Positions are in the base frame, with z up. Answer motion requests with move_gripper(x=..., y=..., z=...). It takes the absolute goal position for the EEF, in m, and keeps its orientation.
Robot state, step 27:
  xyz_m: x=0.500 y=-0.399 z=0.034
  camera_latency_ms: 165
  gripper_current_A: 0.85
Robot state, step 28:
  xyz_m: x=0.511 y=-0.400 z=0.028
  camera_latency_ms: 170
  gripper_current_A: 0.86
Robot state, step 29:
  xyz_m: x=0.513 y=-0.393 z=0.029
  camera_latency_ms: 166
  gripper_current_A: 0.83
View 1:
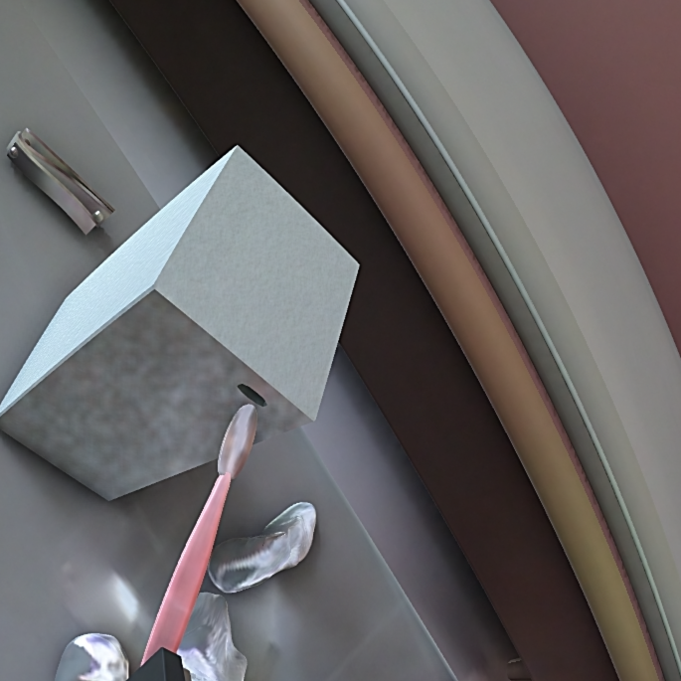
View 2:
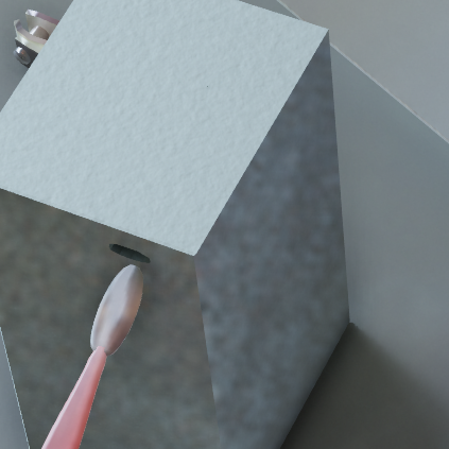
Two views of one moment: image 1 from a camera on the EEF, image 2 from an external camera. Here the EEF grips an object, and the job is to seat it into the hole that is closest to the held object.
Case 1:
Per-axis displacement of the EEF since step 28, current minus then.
x=0.002 y=0.007 z=0.001
